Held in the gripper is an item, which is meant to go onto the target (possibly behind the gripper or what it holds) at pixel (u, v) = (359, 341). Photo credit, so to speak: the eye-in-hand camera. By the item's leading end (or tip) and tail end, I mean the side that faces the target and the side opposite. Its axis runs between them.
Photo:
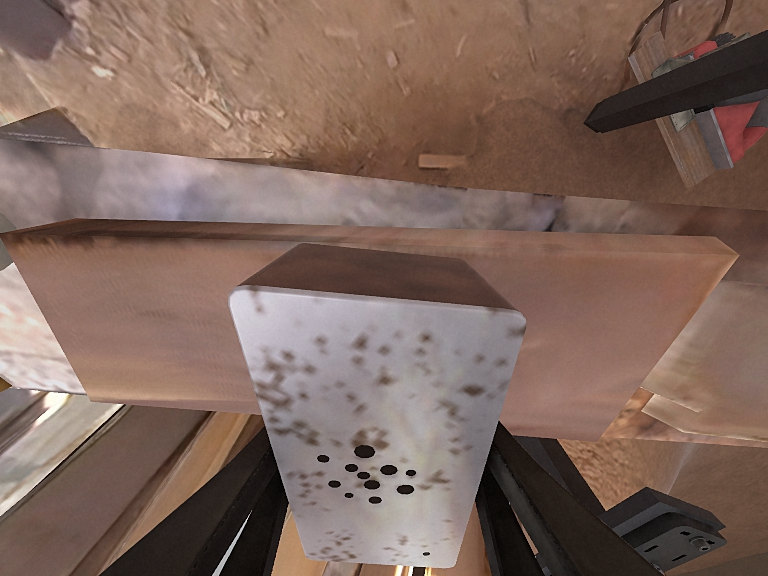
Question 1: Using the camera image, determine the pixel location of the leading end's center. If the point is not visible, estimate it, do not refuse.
(382,386)

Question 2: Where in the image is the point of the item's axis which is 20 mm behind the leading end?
(382,430)

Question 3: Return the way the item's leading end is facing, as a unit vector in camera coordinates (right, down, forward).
[0.00, -0.41, 0.91]

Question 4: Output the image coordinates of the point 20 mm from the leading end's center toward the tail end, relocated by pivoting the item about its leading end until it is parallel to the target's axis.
(381,429)

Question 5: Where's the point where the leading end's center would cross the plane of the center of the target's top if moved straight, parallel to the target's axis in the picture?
(384,340)

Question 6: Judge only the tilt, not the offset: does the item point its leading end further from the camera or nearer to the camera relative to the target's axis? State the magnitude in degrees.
1° nearer

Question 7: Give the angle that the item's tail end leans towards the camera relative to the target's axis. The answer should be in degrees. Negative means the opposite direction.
-1

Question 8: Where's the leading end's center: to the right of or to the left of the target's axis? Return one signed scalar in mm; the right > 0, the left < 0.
14.3

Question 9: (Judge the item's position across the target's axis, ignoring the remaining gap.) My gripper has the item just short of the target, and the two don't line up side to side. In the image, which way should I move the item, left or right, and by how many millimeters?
Left, 14.3 mm

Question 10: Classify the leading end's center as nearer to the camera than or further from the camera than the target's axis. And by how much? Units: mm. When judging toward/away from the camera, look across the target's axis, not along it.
2.6 mm nearer

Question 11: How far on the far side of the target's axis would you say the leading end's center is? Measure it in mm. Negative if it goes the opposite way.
-2.6
